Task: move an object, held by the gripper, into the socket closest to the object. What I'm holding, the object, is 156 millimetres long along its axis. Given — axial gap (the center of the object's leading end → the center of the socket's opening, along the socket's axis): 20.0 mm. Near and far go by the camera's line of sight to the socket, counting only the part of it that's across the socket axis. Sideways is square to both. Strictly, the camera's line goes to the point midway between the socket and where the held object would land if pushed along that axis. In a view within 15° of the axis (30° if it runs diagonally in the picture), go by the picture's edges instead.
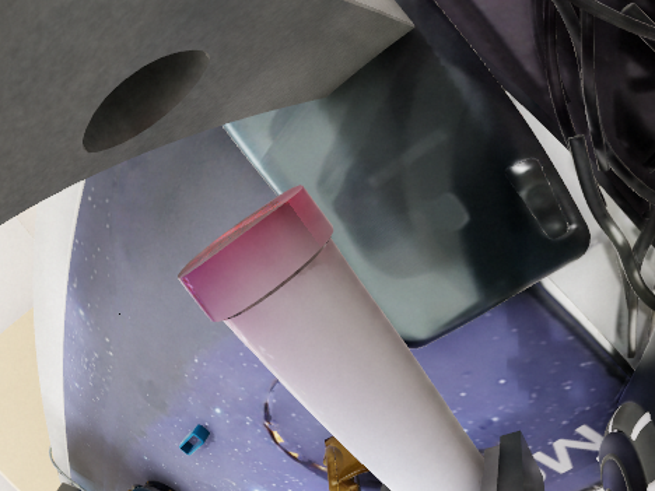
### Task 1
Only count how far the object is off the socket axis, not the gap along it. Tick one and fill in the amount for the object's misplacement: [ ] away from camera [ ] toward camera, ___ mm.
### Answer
Toward camera, 3 mm
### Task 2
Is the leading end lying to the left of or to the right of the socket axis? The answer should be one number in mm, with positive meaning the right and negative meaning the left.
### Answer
0
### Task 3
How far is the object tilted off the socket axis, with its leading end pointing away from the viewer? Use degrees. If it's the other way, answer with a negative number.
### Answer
-7
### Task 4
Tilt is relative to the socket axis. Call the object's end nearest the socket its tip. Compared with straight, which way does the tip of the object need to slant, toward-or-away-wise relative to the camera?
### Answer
Away from the camera
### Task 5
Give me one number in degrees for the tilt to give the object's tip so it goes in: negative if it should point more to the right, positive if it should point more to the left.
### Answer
+4°
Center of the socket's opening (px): (146, 100)
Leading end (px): (237, 225)
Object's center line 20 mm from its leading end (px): (337, 359)
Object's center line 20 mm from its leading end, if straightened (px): (352, 357)
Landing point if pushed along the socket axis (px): (139, 93)
